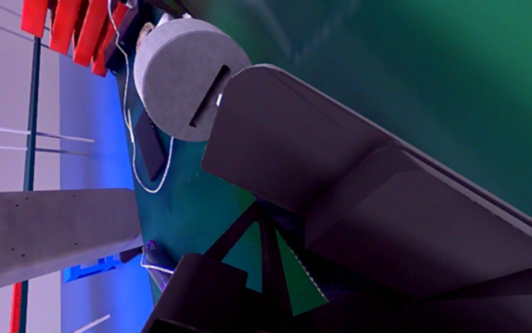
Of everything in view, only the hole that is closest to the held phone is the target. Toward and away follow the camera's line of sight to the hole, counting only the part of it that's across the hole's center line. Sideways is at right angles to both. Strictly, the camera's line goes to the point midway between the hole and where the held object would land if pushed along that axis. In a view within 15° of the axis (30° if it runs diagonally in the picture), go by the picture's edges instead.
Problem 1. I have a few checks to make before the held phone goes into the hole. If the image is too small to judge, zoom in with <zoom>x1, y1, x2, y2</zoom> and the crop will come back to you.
<zoom>150, 10, 280, 140</zoom>
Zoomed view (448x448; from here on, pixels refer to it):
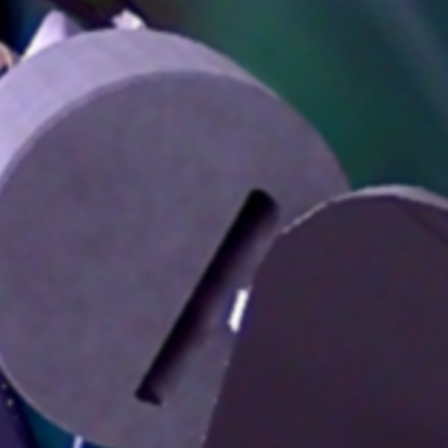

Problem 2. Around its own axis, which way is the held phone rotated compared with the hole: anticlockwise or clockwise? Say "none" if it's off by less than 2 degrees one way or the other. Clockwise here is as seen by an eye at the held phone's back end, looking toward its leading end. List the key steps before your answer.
Across its leading end, its midline runs from [236, 325] to [248, 289]
Matched to the hole, that would run from [232, 324] to [252, 290]
So it's rolled about 15° anticlockwise
Final answer: Anticlockwise

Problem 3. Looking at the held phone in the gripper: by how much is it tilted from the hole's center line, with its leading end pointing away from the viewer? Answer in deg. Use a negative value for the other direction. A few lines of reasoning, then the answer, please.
Leading end at [242, 307]
10 mm back along its center line: [259, 326]
If it were straight, that would be at [259, 327]
The difference has a component of 0.3 px toward the viewer
At about 3.01 px/mm, that's 0.3 / 3.01 = 0.1 mm
Its back end leans asin(0.1 / 10) = 1° that way, so its leading end points away from the viewer
Final answer: 1

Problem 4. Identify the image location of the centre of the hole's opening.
[205, 307]

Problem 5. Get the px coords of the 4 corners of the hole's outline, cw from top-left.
[254, 183], [285, 208], [165, 407], [131, 398]

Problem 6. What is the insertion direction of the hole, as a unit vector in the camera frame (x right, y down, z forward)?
[-0.57, -0.71, 0.42]

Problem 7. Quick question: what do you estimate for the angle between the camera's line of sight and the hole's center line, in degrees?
37 degrees

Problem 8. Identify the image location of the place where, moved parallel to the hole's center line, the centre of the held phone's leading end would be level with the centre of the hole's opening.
[226, 288]
